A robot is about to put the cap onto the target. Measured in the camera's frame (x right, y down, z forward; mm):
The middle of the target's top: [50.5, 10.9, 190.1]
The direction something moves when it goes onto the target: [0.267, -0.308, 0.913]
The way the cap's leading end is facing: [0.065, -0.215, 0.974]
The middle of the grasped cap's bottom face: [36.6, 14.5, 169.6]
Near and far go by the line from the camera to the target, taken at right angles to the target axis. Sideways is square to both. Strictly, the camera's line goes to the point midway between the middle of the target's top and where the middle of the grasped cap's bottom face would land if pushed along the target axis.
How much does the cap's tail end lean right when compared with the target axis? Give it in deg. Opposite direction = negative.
11

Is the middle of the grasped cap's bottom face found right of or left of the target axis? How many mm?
left, 8.0 mm

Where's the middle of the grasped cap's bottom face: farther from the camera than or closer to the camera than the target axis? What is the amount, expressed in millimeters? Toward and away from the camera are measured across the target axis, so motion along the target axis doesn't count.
closer, 2.8 mm

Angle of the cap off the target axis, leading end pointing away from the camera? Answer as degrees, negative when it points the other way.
7
